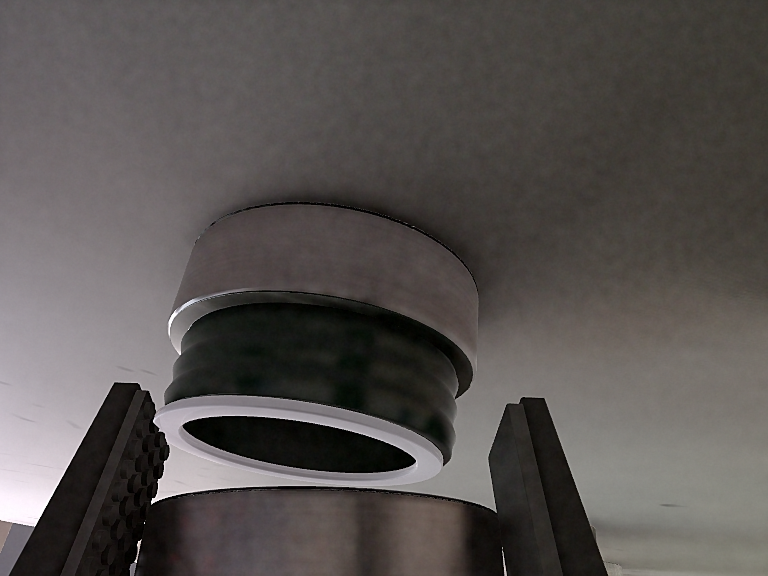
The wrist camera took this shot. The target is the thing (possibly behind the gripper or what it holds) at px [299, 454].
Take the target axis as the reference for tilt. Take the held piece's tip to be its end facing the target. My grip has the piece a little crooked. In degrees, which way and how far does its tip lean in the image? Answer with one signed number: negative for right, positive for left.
6°
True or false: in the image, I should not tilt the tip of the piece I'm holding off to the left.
True
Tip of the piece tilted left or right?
Left
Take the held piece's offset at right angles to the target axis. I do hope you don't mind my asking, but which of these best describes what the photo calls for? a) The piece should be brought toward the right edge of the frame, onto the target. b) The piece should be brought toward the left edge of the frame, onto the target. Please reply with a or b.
b
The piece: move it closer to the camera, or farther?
Closer
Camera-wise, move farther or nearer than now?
Nearer
